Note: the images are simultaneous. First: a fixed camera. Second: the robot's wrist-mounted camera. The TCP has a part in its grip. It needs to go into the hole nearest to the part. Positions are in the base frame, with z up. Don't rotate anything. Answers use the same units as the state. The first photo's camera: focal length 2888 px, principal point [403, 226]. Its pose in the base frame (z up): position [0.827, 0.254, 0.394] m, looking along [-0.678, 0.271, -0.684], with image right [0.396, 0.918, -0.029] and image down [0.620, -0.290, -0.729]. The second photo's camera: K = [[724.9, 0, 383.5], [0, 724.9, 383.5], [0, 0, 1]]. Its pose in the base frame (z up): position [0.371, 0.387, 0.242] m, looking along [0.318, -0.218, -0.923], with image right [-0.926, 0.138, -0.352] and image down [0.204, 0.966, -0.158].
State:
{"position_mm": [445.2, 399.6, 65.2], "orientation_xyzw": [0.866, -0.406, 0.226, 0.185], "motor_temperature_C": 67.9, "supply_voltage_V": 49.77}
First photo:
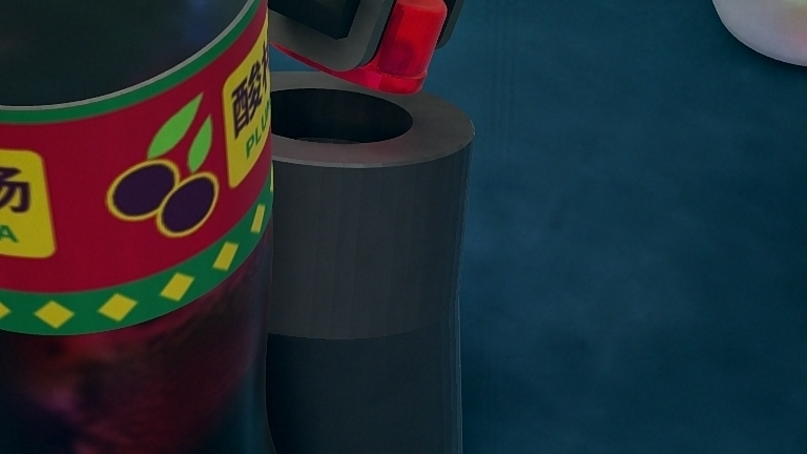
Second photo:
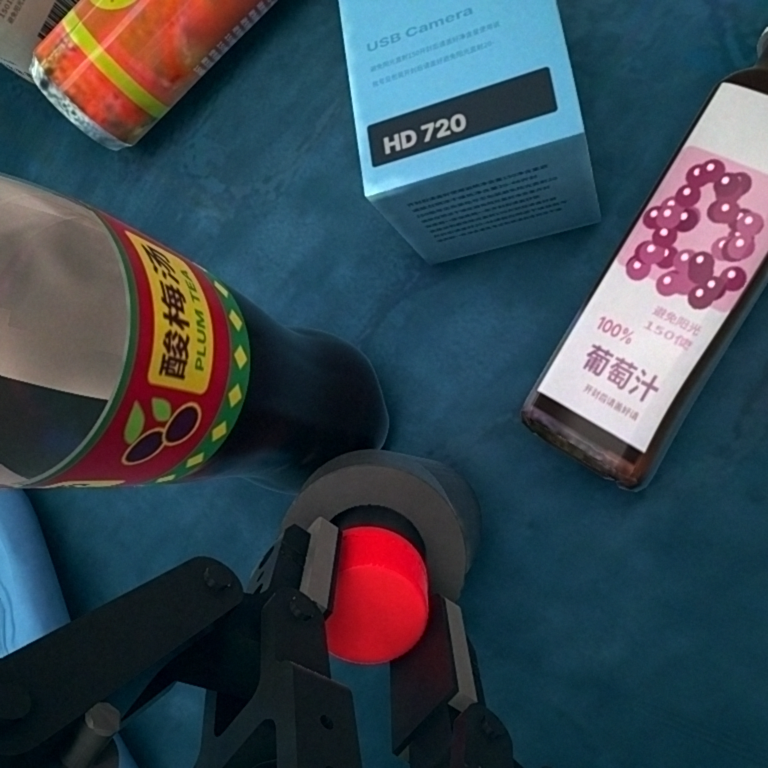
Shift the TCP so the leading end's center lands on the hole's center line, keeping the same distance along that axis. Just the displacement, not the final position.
[-0.9, -1.5, 0.1]
